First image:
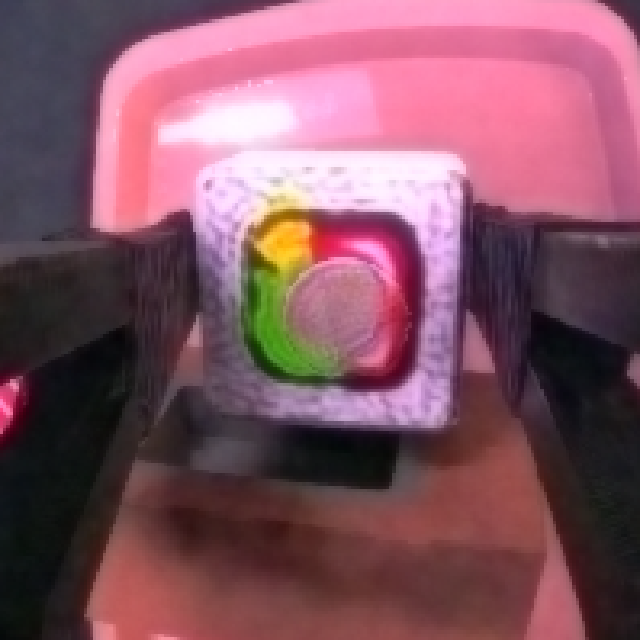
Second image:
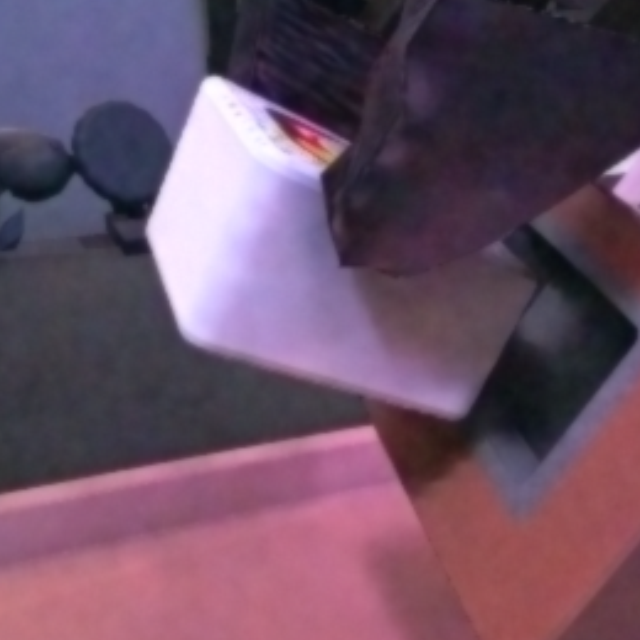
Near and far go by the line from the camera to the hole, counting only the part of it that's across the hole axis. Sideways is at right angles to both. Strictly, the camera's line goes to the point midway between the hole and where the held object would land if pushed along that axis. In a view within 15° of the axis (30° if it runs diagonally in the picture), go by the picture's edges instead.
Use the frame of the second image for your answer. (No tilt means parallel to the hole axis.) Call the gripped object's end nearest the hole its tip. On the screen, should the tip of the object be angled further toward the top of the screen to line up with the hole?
No
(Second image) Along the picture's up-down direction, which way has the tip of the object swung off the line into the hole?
Upward
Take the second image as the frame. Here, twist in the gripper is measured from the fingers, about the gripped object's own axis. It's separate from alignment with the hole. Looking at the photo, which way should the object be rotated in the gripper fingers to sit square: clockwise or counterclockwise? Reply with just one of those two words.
counterclockwise
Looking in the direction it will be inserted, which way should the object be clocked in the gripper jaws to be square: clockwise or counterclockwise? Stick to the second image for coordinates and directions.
Counterclockwise
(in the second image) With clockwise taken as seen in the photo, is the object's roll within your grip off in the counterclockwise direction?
No
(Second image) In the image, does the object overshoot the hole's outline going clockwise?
No.
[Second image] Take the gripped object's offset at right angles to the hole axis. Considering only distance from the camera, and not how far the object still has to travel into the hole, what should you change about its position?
Move it closer to the camera
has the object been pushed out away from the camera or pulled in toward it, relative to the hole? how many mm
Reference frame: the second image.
pushed out away from the camera, 10 mm
